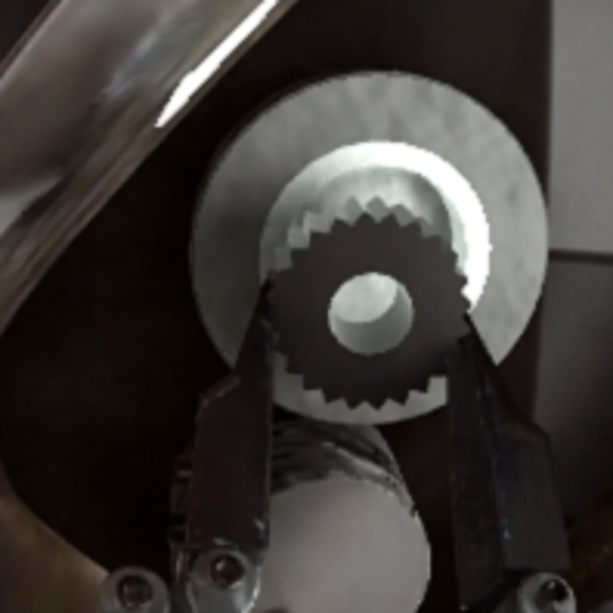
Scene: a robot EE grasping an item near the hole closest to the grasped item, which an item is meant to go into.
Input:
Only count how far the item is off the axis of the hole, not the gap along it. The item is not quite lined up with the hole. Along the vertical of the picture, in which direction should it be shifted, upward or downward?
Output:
Upward
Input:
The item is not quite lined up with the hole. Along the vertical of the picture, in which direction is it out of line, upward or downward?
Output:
Downward
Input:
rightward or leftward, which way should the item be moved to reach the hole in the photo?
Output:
rightward
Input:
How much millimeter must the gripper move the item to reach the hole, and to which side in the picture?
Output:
7.1 mm to the right
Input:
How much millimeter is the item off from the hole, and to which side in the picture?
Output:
7.1 mm to the left
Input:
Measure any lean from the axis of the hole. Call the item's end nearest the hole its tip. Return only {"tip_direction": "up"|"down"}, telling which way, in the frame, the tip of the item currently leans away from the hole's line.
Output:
{"tip_direction": "down"}
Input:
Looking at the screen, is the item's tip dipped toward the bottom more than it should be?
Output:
Yes
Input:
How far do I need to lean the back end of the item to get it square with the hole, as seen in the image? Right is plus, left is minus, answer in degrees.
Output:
5°
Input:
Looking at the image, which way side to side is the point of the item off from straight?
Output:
Right
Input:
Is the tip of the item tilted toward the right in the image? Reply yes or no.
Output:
yes
